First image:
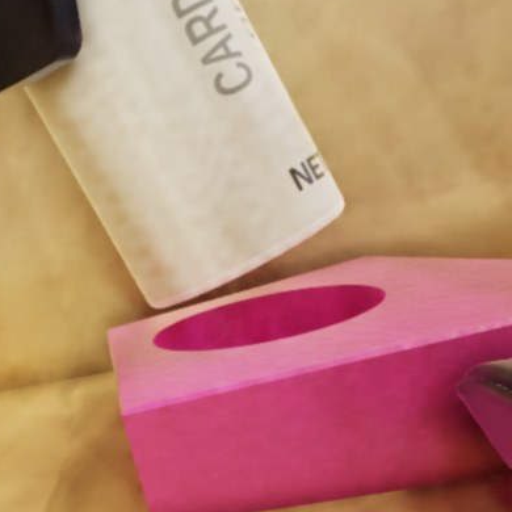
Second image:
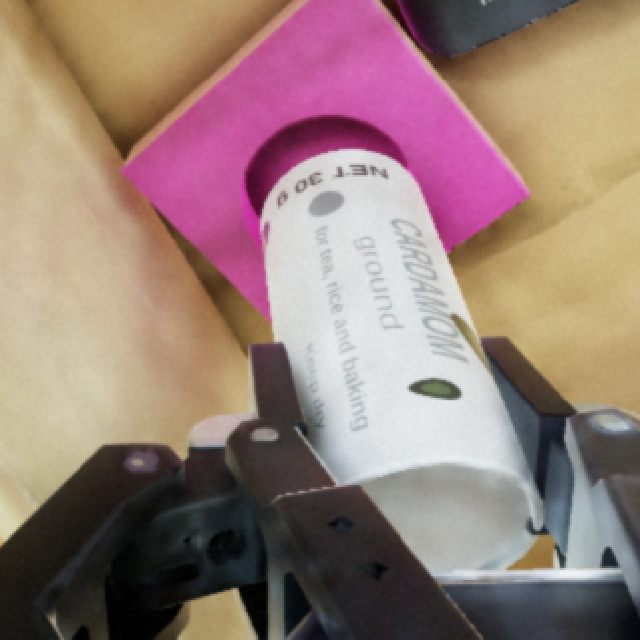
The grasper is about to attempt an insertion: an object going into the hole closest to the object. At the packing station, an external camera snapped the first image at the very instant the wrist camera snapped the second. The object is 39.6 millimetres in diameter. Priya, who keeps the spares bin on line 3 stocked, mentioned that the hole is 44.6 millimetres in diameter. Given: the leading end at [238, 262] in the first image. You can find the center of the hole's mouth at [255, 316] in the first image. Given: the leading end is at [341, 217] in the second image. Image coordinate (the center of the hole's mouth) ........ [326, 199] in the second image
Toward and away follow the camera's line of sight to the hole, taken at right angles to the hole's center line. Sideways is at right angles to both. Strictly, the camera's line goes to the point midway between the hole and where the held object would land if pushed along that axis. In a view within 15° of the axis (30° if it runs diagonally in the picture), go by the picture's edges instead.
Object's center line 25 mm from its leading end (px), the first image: [180, 158]
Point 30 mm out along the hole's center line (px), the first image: [225, 180]
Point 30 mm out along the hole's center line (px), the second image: [329, 249]
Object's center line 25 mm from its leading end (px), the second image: [357, 283]
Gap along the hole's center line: 13.0 mm
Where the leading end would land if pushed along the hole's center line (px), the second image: [339, 197]
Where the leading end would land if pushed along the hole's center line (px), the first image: [251, 320]

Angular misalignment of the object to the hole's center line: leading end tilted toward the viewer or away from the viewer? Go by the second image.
Toward

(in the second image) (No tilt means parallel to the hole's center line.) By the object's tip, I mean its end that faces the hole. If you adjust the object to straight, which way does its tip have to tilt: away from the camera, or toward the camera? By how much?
Away from the camera, 13.3 degrees

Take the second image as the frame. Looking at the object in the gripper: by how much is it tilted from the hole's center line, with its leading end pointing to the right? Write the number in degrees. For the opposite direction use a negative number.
-5.8

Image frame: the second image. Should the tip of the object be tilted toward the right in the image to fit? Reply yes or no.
yes
